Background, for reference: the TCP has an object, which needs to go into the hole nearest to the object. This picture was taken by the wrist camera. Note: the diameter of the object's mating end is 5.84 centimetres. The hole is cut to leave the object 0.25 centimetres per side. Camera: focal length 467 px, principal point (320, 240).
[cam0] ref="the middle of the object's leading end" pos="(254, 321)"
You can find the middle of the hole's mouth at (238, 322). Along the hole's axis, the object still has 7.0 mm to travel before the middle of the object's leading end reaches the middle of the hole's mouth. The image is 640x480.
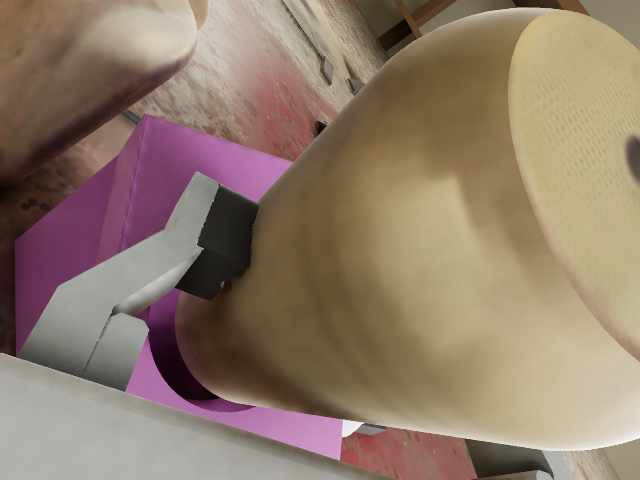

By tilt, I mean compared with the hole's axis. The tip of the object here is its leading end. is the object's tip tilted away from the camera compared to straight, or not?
yes

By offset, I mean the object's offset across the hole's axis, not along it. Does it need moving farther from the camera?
No.

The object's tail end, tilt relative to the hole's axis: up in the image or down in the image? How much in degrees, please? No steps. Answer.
Up, 8 deg

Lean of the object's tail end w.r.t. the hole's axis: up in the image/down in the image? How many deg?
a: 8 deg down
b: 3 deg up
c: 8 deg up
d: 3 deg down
c
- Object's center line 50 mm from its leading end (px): (322, 297)
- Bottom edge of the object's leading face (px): (254, 405)
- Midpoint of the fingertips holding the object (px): (359, 269)
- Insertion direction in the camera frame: [-0.54, 0.13, 0.83]
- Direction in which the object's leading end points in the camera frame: [-0.48, 0.28, 0.83]
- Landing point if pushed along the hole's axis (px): (246, 321)
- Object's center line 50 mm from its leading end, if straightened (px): (334, 324)
